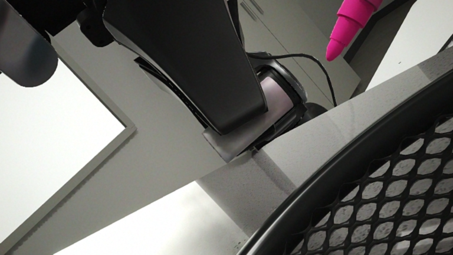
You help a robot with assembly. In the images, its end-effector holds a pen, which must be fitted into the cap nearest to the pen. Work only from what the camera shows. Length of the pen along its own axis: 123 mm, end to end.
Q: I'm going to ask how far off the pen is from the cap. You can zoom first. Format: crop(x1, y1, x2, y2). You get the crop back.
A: crop(270, 0, 410, 140)
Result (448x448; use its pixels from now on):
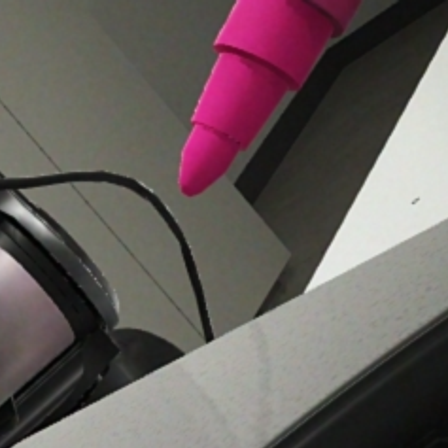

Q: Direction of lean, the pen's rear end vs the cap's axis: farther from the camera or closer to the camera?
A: Closer

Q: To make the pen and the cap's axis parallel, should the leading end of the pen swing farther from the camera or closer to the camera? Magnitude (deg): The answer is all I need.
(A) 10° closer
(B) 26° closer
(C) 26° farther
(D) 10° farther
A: A

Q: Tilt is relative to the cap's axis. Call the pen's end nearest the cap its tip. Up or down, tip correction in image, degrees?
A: Up 21°

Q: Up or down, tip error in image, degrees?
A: Down 21°
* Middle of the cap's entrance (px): (31, 294)
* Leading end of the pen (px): (185, 195)
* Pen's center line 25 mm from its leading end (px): (288, 9)
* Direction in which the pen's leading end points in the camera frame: [-0.47, 0.88, 0.09]
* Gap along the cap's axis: 22.3 mm
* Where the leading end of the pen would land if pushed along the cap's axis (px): (47, 313)
